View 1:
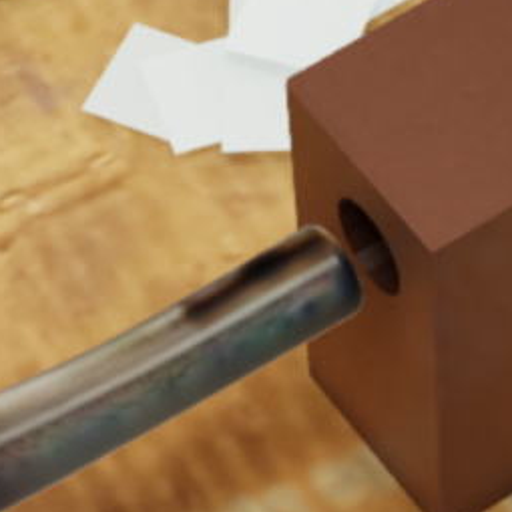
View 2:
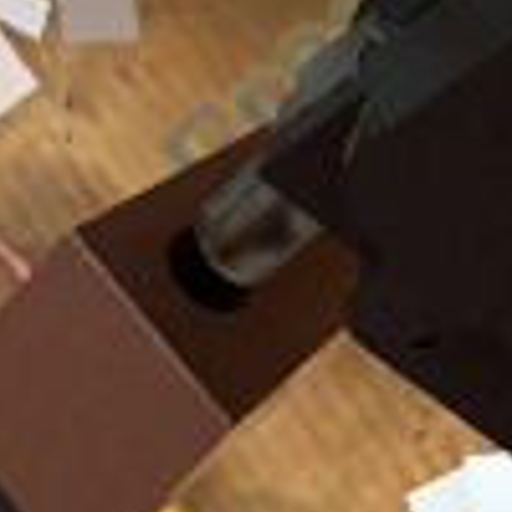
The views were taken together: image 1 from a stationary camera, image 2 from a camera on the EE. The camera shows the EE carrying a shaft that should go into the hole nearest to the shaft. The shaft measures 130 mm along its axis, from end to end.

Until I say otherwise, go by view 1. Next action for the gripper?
Tilt the shaft's rear end 3° toward the bottom of the picture and 3° toward the viewer, pivoting on its leading end. Then guide it straight in.
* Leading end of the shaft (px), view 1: (347,262)
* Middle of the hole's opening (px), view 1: (369,247)
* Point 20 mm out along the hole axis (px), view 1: (248,317)
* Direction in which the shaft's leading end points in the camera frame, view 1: [0.87, -0.44, 0.20]
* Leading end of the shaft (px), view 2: (226,251)
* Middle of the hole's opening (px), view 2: (211,268)
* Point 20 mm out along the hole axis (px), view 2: (290,181)
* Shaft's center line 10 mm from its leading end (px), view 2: (269,210)
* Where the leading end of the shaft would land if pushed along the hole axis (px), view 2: (212,266)
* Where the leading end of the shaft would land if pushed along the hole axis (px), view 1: (369,249)
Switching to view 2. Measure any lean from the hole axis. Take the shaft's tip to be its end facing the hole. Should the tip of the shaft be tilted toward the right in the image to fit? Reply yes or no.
yes
